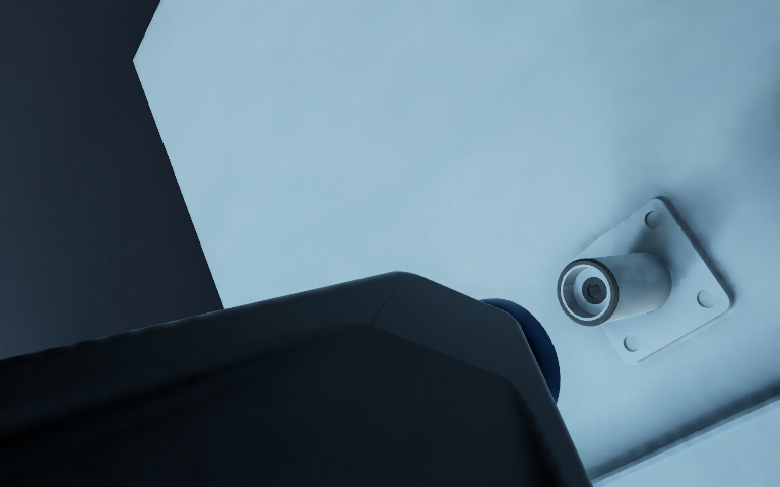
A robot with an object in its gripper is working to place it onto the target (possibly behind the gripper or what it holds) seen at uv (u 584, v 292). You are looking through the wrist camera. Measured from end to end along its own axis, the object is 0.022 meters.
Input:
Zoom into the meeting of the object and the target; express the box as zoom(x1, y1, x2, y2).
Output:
zoom(370, 117, 740, 487)
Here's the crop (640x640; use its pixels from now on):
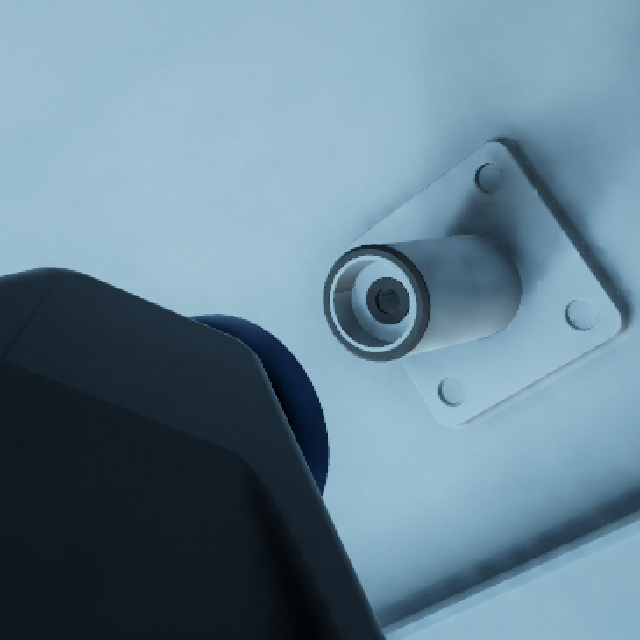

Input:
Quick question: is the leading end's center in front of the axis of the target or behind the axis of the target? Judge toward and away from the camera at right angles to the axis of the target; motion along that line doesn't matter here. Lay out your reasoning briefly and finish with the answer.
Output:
Leading end at [228, 433], target at [371, 303]
Gap along the axis ≈ 21.4 mm
Pushed straight on, it lands at [416, 381]
Its miss has a component of 23.5 px toward the viewer
Scale that way ≈ 12.74 px/mm
Offset = 23.5 / 12.74 = 1.8 mm
So: In front

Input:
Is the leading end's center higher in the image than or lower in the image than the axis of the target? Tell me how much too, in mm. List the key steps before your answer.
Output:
Leading end at [228, 433], target at [371, 303]
Gap along the axis ≈ 21.4 mm
Pushed straight on, it lands at [416, 381]
Its miss has a component of 86.1 px toward the bottom of the picture
Scale that way ≈ 14.48 px/mm
Offset = 86.1 / 14.48 = 5.9 mm
So: Lower, 5.9 mm
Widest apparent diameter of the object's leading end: 247 px
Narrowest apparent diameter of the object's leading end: 191 px
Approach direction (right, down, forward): [0.72, -0.04, 0.69]
